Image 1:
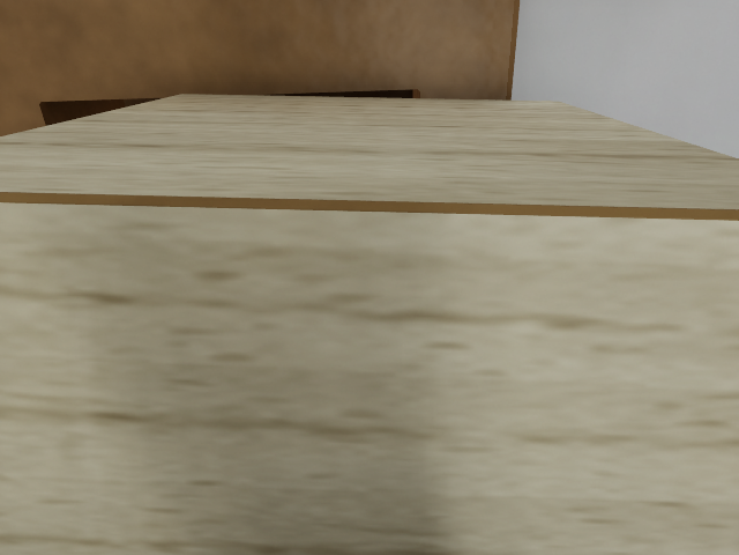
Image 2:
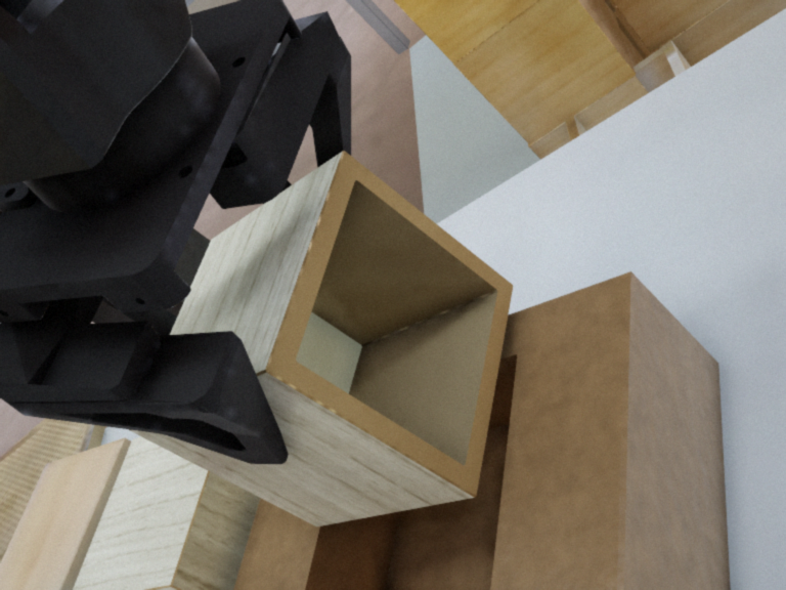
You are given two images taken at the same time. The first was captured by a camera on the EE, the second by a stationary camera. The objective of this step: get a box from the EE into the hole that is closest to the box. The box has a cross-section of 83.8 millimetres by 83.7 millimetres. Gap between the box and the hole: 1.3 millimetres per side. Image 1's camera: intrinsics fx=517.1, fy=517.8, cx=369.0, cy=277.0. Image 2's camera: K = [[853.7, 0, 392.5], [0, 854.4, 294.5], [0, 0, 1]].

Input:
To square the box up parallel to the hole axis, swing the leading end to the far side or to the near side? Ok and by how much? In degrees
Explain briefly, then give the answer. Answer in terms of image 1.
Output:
If it were straight, the box would be seen about 28° from end-on
It's seen about 24° from end-on
Its rear end leans 28 - 24 = 4° to the near side, so its leading end points to the far side
Answer: near side, 4 degrees
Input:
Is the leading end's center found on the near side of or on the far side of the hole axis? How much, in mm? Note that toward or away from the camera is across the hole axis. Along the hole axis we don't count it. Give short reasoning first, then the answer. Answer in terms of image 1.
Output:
Image 1: leading end at (366, 271), hole at (253, 267)
Image 2: leading end at (414, 408), hole at (407, 486)
Let g be the gap along the axis, d the offset away from image 1's camera, and s the offset to the right in image 1
s ≈ 28.1 mm
In image 1 it looks -11.5 mm out along the axis: 0.51 g + 0.84 d - 0.17 s = -11.5
In image 2 it looks 12.7 mm out along the axis: 0.78 g - 0.62 d + 0.13 s = 12.7
Solving: g = 3.5 mm, d = -10.1 mm
Answer: near side, 10.1 mm
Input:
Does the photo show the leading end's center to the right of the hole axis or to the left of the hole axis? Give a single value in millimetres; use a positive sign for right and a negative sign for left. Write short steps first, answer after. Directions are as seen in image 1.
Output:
Leading end at (366, 271), hole at (253, 267)
Gap along the axis ≈ 3.7 mm
Pushed straight in, it lands at (367, 265)
Its miss has a component of 108.3 px right
Scale that way ≈ 3.86 px/mm
Offset = 108.3 / 3.86 = 28.1 mm
Answer: 28.1
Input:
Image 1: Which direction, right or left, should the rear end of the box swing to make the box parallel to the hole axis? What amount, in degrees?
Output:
right, 1 degree
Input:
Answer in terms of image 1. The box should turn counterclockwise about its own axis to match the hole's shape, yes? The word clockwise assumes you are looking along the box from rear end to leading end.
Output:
yes
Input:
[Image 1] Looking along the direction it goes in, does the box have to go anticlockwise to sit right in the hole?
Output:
Yes
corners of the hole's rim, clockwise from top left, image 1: (38, 101), (420, 89), (417, 394), (134, 395)
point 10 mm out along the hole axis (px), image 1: (244, 286)
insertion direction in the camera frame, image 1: [0.03, -0.48, 0.88]
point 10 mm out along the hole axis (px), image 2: (388, 474)
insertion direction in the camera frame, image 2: [0.67, 0.54, 0.51]
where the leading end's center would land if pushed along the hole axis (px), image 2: (420, 412)
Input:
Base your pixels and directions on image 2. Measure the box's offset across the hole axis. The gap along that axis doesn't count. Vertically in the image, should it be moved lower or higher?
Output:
Lower
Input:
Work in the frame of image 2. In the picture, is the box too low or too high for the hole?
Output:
It's too high in the picture.
